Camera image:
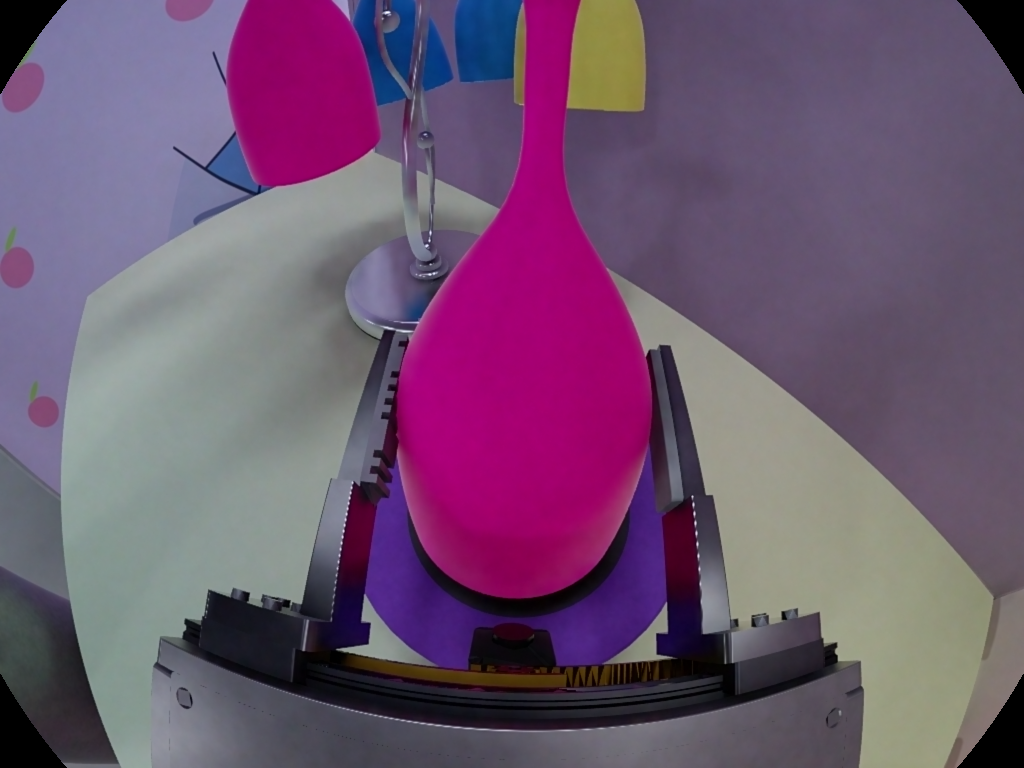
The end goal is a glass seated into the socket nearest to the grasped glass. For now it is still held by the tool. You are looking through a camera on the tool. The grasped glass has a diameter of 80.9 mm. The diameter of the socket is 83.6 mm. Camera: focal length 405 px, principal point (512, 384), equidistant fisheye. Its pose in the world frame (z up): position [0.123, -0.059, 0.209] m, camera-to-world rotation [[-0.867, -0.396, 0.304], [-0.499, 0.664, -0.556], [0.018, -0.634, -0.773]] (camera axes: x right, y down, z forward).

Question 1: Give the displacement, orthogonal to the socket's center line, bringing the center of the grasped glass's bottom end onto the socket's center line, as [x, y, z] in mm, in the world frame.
[0.4, -4.9, 0.0]
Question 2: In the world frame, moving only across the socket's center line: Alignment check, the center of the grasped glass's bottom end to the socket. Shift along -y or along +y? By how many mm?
-y, 4.9 mm
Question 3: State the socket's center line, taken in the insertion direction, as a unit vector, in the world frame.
[0.00, 0.00, -1.00]
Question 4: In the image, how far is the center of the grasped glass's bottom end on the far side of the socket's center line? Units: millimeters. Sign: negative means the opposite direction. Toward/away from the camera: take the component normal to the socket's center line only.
-4.6
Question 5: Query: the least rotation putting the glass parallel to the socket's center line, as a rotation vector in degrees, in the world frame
[-7, -3, 0]
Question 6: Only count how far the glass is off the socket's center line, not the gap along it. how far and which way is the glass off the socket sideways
1.7 mm left
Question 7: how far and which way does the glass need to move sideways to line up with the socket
1.7 mm right
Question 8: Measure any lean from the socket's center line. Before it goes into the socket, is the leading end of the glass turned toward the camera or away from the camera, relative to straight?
toward
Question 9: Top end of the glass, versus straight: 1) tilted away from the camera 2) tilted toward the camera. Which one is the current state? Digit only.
1
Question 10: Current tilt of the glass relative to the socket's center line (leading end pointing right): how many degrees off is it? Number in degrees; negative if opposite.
0
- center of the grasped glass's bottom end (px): (515, 500)
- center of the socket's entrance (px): (519, 505)
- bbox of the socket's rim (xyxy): [423, 425, 613, 600]
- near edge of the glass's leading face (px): (507, 598)
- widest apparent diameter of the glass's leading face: 204 px
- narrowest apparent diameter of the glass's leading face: 174 px
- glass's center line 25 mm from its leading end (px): (518, 464)
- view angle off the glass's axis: 30°
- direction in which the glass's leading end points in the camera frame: [-0.03, 0.72, 0.69]
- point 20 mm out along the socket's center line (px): (521, 486)
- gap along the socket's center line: 16.4 mm
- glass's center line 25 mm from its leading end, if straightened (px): (517, 471)
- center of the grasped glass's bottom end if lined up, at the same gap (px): (520, 490)
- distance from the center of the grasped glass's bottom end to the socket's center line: 4.9 mm
